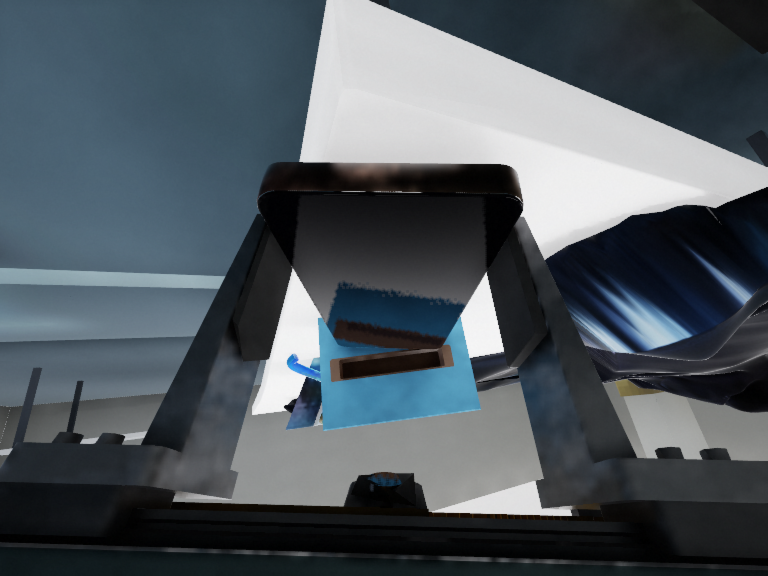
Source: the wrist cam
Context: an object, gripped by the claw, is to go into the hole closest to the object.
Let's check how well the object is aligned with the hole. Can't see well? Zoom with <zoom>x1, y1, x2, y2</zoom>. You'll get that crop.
<zoom>190, 50, 550, 410</zoom>
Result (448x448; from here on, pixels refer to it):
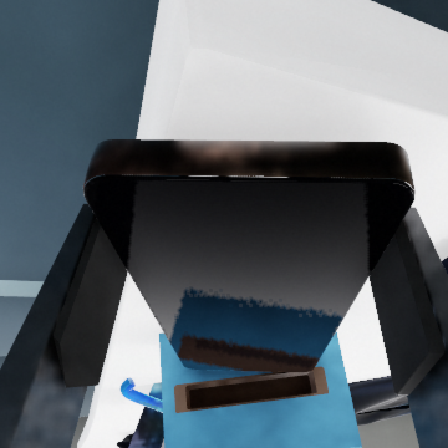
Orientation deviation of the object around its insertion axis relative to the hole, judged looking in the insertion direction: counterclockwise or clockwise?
clockwise
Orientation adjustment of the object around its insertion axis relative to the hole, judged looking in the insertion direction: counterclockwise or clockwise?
counterclockwise
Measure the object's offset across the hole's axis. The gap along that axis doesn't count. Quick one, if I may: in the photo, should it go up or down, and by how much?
Down, 15.2 mm
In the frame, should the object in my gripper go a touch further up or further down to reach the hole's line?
down
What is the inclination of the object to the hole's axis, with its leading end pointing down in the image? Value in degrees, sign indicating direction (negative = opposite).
+4
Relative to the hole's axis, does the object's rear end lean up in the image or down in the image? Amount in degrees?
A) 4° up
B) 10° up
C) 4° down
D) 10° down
A
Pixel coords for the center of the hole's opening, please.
(251, 389)
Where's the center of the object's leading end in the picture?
(248, 361)
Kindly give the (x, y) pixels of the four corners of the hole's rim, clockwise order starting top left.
(185, 385), (312, 369), (317, 392), (187, 409)
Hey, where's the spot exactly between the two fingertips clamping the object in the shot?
(247, 240)
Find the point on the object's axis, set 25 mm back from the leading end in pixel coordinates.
(248, 348)
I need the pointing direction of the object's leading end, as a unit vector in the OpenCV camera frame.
[0.02, 0.42, 0.91]
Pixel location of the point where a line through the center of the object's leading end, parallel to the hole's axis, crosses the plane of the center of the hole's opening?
(248, 363)
